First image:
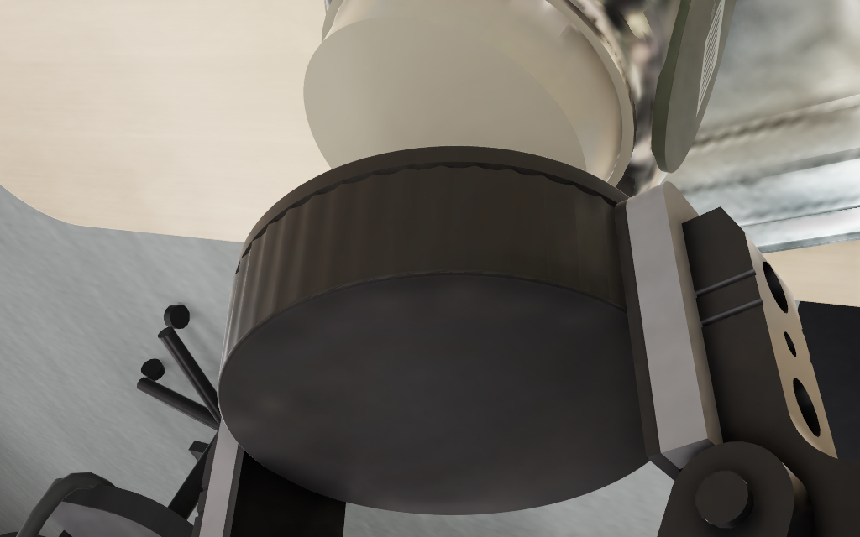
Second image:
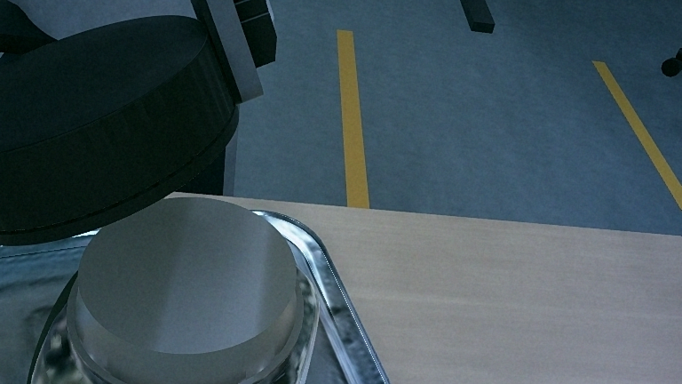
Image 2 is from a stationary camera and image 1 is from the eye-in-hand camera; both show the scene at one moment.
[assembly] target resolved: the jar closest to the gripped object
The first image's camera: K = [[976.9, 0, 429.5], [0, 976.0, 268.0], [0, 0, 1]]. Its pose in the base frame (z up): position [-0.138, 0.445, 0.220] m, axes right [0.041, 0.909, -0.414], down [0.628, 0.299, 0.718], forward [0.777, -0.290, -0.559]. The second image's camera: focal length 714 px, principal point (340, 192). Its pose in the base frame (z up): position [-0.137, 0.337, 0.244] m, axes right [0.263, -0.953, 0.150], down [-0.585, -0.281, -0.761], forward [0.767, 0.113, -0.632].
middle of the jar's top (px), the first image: (439, 149)
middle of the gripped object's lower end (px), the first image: (453, 300)
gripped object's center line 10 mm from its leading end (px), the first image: (454, 357)
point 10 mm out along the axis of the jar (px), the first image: (416, 187)
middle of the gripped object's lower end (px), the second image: (103, 155)
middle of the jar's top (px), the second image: (190, 266)
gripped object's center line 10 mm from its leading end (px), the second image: (83, 116)
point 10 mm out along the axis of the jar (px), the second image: (191, 238)
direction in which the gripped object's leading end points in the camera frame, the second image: [0.25, 0.81, 0.53]
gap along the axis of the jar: 35 mm
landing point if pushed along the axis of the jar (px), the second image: (112, 264)
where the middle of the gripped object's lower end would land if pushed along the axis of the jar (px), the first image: (537, 146)

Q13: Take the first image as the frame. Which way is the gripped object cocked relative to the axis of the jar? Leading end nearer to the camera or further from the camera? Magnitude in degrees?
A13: further, 9°

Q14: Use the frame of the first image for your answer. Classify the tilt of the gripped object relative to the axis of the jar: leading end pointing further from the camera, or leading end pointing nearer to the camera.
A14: further

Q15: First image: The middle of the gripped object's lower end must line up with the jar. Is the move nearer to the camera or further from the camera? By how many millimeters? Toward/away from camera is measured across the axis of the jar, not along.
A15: further, 13 mm

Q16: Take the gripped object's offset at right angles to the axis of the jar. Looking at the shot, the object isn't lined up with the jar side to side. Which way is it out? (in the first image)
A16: Right

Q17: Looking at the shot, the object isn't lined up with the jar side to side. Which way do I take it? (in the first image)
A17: Left

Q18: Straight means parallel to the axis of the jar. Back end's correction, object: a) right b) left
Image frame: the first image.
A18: b

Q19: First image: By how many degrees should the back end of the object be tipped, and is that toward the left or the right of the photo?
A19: 22°, toward the left.

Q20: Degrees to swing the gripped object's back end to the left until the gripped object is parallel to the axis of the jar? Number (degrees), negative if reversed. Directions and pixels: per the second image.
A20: -21

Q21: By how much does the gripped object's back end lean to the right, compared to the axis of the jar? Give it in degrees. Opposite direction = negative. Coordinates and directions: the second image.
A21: -21
